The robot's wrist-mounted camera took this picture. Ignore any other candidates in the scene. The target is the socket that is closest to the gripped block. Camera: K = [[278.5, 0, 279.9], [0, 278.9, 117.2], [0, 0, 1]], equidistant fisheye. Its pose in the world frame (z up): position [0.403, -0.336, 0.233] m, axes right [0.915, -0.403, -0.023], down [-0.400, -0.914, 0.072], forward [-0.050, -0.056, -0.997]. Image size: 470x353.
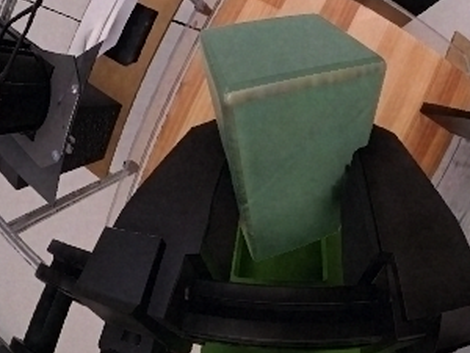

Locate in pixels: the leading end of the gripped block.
(282, 213)

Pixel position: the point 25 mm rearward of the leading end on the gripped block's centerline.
(282, 166)

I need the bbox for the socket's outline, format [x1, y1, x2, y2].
[233, 204, 327, 280]

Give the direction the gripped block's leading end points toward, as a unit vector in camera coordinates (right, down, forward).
[0.01, 0.78, 0.63]

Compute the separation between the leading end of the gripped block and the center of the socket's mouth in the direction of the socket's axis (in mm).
19.4

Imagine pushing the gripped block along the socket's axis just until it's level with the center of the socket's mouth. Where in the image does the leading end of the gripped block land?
(281, 240)

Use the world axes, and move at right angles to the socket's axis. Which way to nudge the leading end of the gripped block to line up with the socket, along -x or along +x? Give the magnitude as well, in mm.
0.1 mm +x

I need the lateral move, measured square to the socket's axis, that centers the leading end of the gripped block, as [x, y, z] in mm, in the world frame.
[0.1, -0.2, 0.2]

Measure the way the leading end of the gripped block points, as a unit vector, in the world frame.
[-0.34, -0.75, -0.57]

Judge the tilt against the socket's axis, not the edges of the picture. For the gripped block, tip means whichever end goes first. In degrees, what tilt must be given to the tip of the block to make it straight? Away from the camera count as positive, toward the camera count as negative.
-2.6°

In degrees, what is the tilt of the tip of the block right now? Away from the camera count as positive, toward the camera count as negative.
+2.6°

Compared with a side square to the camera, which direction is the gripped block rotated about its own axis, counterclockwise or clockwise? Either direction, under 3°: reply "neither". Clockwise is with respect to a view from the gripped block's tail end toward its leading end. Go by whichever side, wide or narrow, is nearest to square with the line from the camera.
counterclockwise

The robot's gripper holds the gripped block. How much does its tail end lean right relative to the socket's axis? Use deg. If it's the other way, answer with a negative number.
-1.2

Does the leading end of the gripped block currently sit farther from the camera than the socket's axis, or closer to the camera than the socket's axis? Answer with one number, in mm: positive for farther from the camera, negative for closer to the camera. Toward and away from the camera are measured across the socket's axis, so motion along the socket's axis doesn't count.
0.2

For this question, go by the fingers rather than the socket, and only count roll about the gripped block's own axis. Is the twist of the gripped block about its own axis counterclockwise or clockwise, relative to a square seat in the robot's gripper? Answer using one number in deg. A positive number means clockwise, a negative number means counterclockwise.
-24.1

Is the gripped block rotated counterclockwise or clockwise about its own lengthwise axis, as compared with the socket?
counterclockwise

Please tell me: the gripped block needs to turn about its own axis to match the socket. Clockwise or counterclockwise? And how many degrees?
23.5° clockwise
